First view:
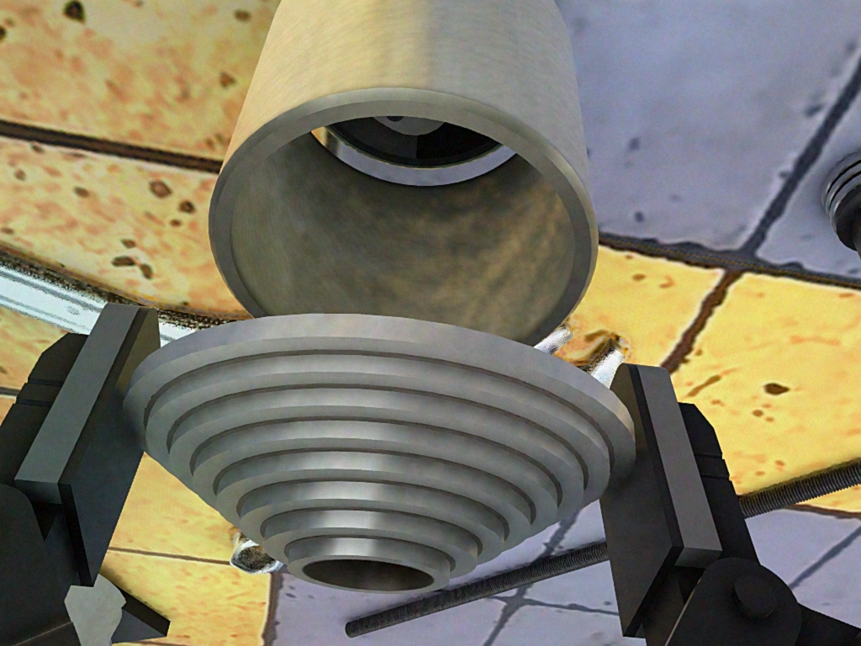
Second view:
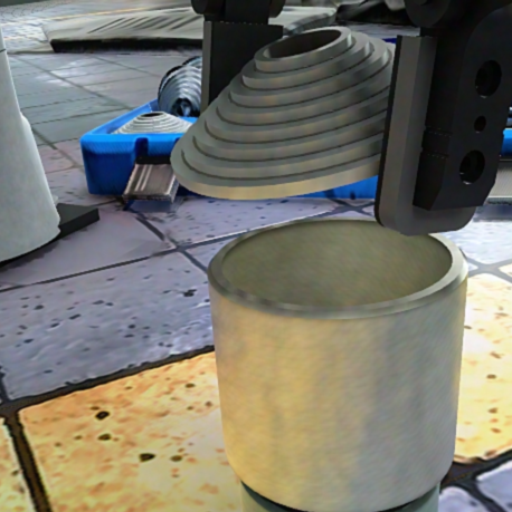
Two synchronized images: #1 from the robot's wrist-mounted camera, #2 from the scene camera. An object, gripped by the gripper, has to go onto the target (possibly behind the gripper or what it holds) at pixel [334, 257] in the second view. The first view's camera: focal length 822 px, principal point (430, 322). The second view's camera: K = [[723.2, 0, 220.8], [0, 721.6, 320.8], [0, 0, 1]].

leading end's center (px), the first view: (382, 436)
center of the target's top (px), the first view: (402, 262)
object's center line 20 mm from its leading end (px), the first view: (369, 568)
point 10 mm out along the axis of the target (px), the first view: (398, 303)
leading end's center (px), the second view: (319, 129)
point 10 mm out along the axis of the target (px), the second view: (333, 221)
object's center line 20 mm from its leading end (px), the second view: (302, 47)
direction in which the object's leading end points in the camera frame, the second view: [0.27, 0.81, 0.53]
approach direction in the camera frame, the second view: [0.08, 0.89, 0.45]
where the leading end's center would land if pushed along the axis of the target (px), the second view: (322, 259)
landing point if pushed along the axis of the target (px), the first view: (398, 276)
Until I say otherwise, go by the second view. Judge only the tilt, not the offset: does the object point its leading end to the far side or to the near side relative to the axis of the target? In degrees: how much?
far side, 8 degrees
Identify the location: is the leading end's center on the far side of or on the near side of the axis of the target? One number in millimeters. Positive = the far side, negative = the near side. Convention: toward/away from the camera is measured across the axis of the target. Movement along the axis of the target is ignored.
-2
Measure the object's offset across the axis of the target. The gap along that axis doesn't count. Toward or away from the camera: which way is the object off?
Toward the camera
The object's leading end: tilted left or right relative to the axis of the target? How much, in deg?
right, 10 degrees
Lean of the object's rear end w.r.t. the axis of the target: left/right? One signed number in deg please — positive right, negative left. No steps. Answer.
-10
